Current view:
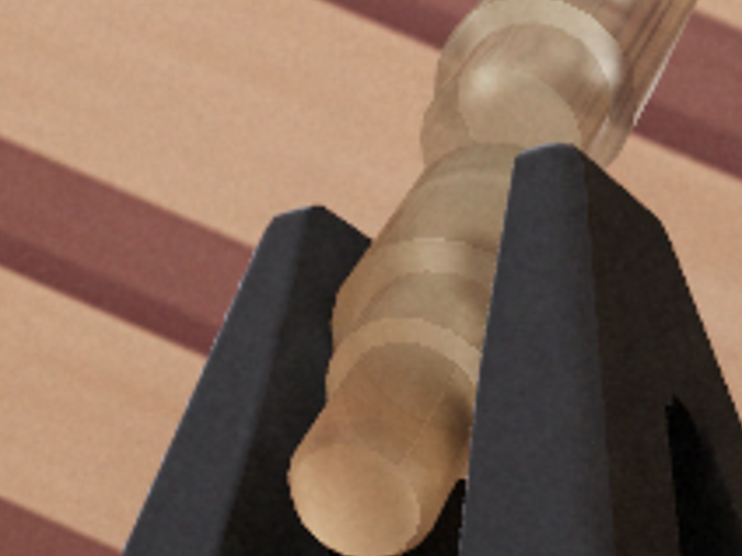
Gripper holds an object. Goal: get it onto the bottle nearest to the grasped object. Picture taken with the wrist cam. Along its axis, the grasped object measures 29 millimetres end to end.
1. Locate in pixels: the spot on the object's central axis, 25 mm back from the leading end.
[379, 460]

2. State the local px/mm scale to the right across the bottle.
15.6

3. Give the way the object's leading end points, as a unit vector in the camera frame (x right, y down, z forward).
[0.27, -0.39, 0.88]

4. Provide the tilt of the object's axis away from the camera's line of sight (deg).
31°

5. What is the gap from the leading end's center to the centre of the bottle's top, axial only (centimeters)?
0.40 cm

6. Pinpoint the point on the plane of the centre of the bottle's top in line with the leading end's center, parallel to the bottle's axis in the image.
[521, 222]

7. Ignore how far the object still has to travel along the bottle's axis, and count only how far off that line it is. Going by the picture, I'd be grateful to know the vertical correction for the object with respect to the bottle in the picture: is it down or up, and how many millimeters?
Up, 5.0 mm

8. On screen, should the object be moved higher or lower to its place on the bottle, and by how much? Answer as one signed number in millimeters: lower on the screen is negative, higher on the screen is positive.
+5.0 mm

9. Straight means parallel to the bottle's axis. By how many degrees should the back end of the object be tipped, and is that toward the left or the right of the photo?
3°, toward the right.

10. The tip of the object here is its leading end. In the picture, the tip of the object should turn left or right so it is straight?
left

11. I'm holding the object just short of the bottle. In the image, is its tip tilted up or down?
Up

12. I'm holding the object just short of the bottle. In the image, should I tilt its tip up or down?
Down

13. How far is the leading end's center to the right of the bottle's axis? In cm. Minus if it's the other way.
0.13

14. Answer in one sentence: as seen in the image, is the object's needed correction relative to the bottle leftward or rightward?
Its needed correction is leftward.
